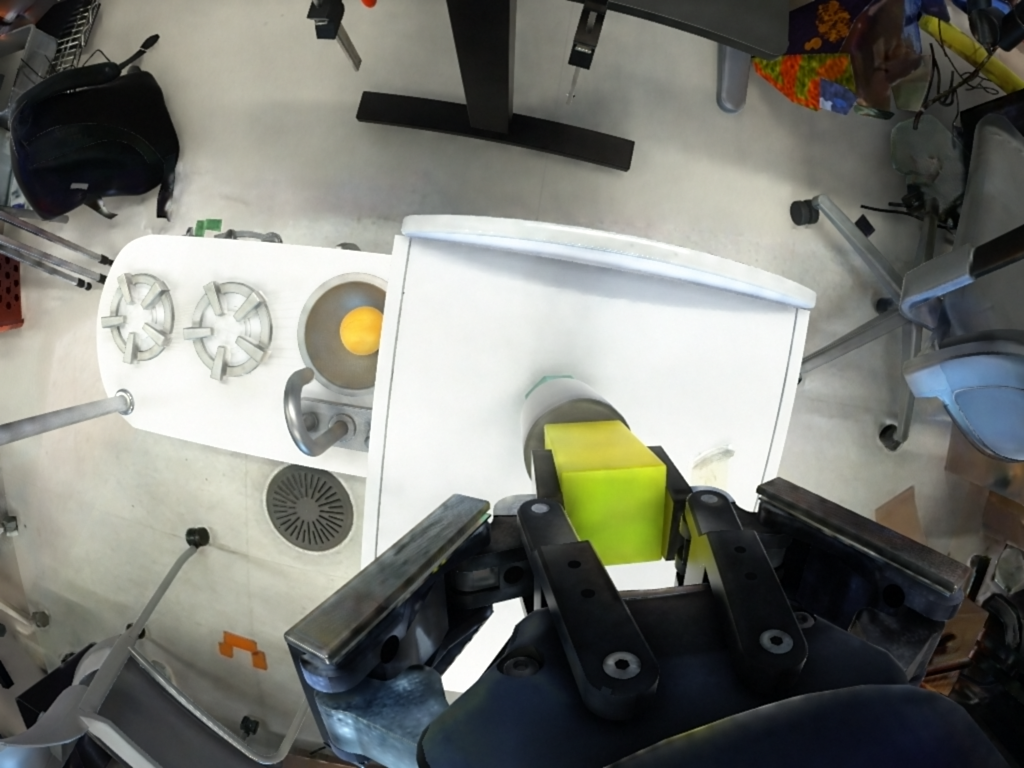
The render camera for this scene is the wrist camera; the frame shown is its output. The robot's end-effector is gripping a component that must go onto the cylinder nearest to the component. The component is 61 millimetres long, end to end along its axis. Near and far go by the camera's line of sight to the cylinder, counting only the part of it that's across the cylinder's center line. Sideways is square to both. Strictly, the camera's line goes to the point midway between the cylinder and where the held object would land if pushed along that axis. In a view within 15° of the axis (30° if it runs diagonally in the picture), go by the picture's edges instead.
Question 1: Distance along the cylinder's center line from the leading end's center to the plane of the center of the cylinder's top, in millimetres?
0.3 mm

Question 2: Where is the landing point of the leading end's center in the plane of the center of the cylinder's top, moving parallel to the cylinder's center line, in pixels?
(583, 459)

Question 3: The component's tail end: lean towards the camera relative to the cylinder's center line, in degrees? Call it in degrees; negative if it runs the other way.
0

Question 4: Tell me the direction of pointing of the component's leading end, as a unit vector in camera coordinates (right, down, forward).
[-0.02, -0.14, 0.99]

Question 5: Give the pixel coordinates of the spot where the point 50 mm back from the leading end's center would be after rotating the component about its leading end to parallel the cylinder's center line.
(607, 507)

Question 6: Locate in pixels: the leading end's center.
(583, 459)

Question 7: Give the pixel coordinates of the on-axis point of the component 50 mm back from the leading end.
(607, 506)

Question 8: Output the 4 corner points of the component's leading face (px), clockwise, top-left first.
(544, 423), (620, 419), (620, 492), (546, 497)

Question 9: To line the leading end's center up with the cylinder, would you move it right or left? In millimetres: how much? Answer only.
left, 0.1 mm

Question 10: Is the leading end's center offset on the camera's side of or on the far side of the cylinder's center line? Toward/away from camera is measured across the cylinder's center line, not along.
far side

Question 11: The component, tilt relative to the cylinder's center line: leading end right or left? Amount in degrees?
0 degrees

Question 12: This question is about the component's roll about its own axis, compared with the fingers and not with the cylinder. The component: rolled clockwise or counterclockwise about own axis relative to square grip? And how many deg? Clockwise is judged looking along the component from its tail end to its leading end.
counterclockwise, 1 degree

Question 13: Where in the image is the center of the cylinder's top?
(580, 454)
